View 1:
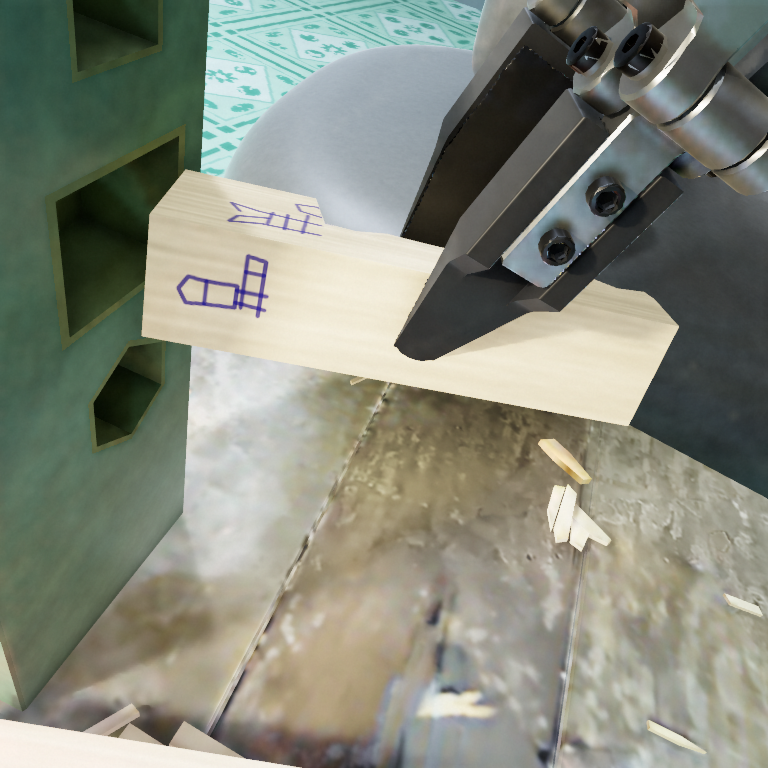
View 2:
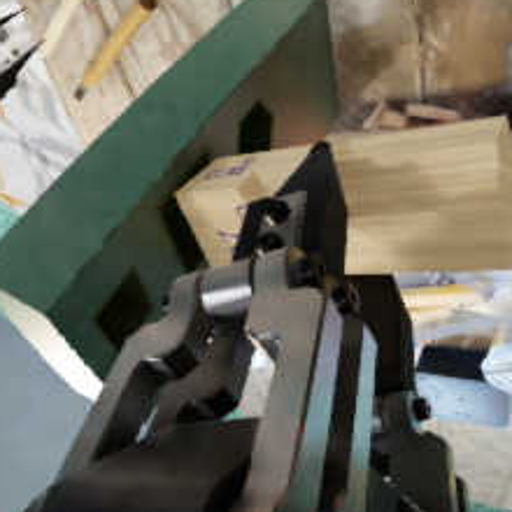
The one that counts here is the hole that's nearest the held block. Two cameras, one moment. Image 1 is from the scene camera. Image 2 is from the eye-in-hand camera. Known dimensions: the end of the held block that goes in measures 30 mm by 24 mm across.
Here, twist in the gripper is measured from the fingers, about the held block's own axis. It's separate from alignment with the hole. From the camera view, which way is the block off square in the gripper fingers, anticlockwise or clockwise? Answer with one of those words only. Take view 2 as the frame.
clockwise

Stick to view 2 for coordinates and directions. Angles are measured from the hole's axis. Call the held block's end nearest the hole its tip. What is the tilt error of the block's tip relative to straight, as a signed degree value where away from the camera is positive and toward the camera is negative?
+17°

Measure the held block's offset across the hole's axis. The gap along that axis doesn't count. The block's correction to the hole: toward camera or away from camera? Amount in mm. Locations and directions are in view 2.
Away from camera, 1 mm.

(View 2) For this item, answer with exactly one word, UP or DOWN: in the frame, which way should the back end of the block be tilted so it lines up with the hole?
DOWN

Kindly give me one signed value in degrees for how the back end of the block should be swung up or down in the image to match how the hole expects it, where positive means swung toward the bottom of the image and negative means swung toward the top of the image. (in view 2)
+13°

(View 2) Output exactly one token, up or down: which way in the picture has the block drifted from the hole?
up

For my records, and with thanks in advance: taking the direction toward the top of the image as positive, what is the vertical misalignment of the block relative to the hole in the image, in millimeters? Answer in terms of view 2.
+2 mm

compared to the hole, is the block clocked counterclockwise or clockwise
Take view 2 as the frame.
clockwise

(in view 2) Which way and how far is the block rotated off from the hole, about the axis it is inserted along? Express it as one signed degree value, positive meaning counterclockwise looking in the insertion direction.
-12°
